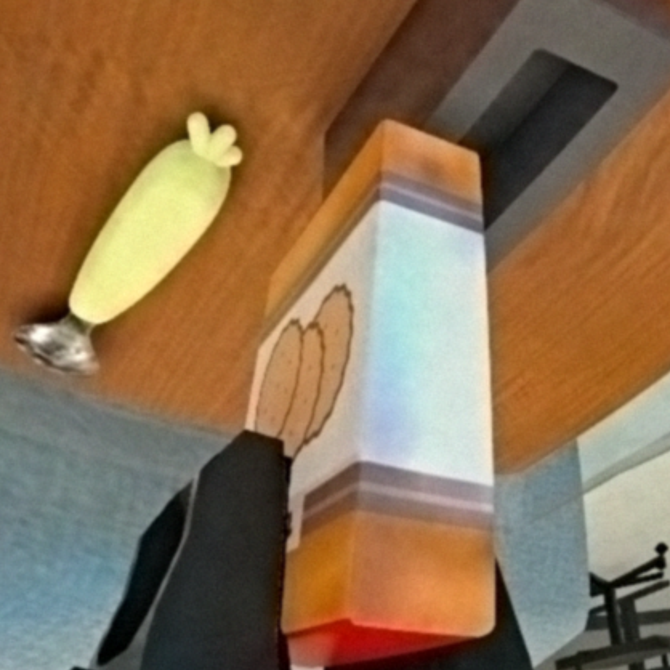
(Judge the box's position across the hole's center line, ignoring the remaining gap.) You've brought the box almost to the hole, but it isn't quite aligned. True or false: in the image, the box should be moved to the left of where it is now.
False
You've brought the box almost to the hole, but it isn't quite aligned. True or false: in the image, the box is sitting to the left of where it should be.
True
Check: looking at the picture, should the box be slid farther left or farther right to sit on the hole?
Farther right
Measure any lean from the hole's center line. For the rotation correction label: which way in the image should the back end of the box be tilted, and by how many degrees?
Right, 4°
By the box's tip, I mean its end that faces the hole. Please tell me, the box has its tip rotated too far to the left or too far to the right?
Too far to the right.
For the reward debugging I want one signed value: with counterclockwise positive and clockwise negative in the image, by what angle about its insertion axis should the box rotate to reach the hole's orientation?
-3°
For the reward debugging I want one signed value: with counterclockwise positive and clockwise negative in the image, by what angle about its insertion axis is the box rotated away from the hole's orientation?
3°
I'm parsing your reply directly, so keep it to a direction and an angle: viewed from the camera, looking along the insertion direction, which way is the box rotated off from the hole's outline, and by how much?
counterclockwise 3°
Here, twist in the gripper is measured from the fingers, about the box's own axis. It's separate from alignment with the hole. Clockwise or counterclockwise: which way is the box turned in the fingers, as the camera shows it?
counterclockwise
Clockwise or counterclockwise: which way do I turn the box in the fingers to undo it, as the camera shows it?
clockwise
